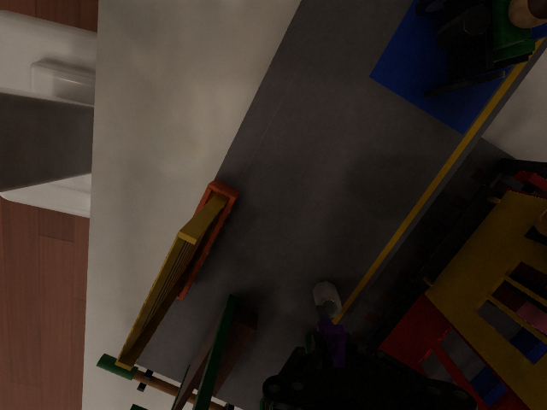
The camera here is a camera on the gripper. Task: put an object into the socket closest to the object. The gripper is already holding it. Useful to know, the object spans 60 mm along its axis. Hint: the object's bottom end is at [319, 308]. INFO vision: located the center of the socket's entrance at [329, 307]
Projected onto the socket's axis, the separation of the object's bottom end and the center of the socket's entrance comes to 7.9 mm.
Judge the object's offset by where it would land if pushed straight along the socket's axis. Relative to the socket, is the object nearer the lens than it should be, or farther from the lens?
Nearer
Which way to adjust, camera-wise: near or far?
Far.
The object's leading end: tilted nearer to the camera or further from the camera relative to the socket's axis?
Further
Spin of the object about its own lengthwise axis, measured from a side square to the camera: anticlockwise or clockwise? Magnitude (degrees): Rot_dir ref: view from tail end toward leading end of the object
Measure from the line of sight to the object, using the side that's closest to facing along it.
Unclear from this view: probably between 38° clockwise and 8° clockwise. A closer look or another angle would help.
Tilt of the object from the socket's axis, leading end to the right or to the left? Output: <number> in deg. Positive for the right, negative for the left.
-3
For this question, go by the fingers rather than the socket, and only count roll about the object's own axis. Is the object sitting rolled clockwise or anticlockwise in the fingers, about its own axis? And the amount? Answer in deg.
Can't tell exactly from this view: probably between 9° clockwise and 22° anticlockwise. I'd look again from closer, or from another side.
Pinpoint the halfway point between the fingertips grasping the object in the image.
[329, 345]
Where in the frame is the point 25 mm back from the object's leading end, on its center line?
[325, 325]
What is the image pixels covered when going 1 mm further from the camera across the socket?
1.0
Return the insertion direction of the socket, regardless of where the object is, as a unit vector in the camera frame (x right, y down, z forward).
[0.02, -0.26, 0.96]
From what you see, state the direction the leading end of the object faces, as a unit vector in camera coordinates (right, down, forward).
[0.01, -0.14, 0.99]
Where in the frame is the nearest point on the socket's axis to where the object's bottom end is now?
[331, 313]
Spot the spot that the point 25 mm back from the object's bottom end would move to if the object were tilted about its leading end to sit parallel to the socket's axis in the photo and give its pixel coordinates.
[324, 329]
